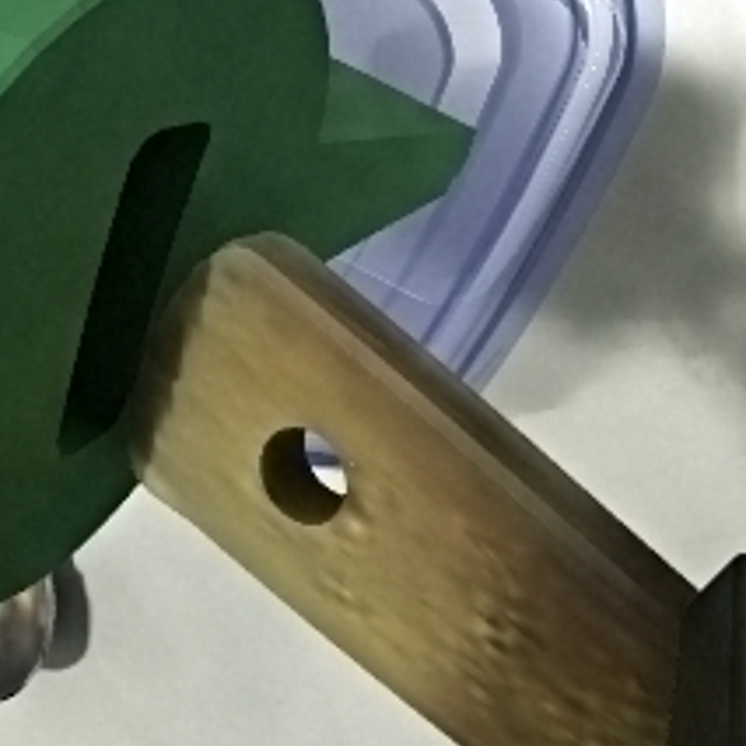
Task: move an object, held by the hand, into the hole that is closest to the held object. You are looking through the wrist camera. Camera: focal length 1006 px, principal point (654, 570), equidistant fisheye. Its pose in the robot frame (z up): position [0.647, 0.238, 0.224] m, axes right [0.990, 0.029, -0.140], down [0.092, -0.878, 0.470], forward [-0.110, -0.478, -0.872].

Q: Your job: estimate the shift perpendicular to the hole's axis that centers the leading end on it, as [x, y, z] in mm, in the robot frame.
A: [1.7, 3.2, 4.9]
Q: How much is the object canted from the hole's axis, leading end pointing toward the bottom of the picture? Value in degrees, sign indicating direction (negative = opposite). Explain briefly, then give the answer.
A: Leading end at (166, 329)
50 mm back along its center line: (609, 703)
If it were straight, that would be at (664, 617)
The difference has a component of 101.4 px toward the bottom of the picture
At about 11.98 px/mm, that's 101.4 / 11.98 = 8.5 mm
Its rear end leans asin(8.5 / 50) = 10° that way, so its leading end points toward the top of the picture
So: -10
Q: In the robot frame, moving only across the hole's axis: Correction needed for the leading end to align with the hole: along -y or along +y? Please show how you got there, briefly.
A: Move toward the bottom of the picture ≈ -0.7 mm, along [-0.41, -0.76, 0.50]
Move to the far side ≈ -6.1 mm, along [-0.24, -0.44, -0.86]
y: -0.7 × -0.76 + -6.1 × -0.44 = 3.2 mm
So: +y
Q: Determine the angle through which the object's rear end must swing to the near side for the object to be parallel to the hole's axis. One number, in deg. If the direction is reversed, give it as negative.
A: -2
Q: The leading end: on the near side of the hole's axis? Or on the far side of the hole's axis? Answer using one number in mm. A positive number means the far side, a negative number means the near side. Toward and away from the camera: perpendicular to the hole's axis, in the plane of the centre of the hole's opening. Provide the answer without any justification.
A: 6.1
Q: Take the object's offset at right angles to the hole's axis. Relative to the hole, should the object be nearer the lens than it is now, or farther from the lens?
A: Nearer
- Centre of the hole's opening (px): (125, 296)
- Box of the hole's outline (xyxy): [51, 118, 217, 468]
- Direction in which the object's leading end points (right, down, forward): [-0.77, -0.64, -0.08]
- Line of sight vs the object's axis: 65°
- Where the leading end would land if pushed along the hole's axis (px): (147, 317)
